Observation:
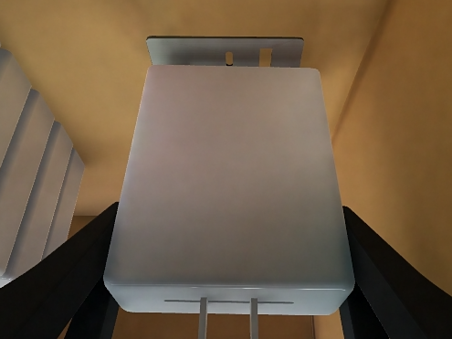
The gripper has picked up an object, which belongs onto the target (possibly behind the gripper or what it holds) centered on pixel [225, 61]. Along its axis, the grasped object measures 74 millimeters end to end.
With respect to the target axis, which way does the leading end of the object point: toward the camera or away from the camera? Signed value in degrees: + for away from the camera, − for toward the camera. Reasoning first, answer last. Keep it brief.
Leading end at (233,92)
50 mm back along its center line: (230,247)
If it were straight, that would be at (230,253)
The difference has a component of 4.6 px toward the camera
At about 1.05 px/mm, that's 4.6 / 1.05 = 4.4 mm
Its back end leans asin(4.4 / 50) = 5° that way, so its leading end points away from the camera
Answer: 5
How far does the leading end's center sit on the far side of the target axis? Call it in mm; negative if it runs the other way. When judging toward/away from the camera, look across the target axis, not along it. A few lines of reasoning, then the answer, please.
Leading end at (233,92), target at (225,61)
Gap along the axis ≈ 11.0 mm
Pushed straight on, it lands at (233,66)
Its miss has a component of 4.9 px away from the camera
Scale that way ≈ 1.83 px/mm
Offset = 4.9 / 1.83 = 2.7 mm
Answer: 2.7
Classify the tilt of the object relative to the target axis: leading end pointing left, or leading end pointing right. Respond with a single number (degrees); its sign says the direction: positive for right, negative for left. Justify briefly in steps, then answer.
Leading end at (233,92)
50 mm back along its center line: (230,247)
If it were straight, that would be at (230,253)
The difference has a component of 0.6 px left
At about 3.98 px/mm, that's 0.6 / 3.98 = 0.2 mm
Its back end leans asin(0.2 / 50) = 0° that way
Answer: 0
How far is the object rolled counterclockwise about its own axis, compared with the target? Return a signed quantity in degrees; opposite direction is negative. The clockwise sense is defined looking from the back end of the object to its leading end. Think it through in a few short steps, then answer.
Across its leading end, its midline runs from (151,90) to (314,94)
Matched to the target, that would run from (152,92) to (314,92)
So it's rolled about 1° clockwise
Answer: -1
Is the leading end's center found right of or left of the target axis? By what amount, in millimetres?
2.9 mm right
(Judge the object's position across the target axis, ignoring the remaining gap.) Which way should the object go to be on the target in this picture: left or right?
left
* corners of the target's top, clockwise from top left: (144,37), (305,38), (297,81), (155,81)
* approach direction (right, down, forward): [0.01, -0.80, 0.60]
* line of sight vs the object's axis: 50°
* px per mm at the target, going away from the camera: 1.9
